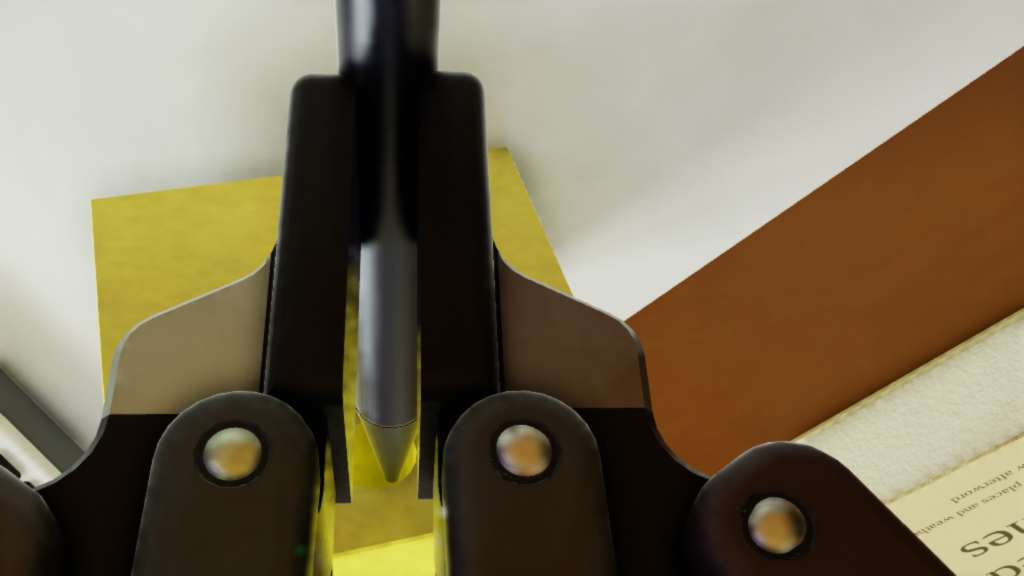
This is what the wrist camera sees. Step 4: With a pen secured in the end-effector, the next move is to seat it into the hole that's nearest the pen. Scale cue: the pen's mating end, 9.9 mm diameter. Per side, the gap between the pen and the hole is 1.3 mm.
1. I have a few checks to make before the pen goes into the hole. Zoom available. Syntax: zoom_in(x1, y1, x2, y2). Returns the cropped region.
zoom_in(230, 296, 510, 576)
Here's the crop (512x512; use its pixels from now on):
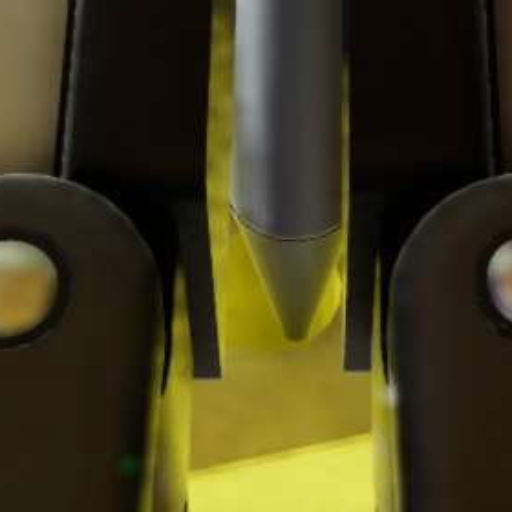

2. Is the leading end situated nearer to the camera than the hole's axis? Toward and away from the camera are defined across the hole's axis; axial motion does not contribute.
yes

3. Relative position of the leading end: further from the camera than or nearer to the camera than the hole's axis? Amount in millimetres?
nearer, 6.1 mm
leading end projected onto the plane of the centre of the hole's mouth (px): [295, 350]

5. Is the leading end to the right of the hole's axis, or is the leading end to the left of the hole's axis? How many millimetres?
right, 2.5 mm
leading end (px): [296, 328]
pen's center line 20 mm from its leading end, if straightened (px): [298, 176]
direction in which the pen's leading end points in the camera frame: [-0.07, 0.68, 0.73]
